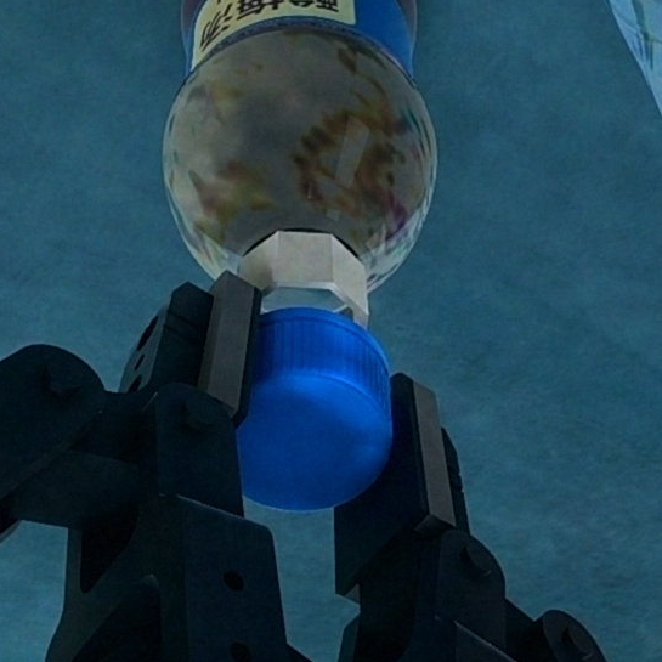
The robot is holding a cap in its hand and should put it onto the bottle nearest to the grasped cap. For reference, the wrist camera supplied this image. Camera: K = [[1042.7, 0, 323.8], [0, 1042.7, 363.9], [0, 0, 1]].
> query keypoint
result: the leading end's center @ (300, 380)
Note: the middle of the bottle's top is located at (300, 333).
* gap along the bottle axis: 0.0110 m
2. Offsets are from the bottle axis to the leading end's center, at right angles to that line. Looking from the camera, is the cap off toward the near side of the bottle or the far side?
Far side
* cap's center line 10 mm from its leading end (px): (300, 416)
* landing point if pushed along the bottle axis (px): (300, 339)
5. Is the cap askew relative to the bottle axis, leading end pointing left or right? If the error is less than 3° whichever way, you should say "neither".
neither
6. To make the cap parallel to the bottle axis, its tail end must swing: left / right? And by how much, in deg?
right, 0.8°
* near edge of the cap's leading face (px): (300, 305)
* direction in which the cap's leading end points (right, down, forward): [-0.01, -0.58, 0.82]
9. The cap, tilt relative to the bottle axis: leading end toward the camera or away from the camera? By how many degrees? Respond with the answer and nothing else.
away, 6.5°
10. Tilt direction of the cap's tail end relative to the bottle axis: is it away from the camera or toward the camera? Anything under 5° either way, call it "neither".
toward
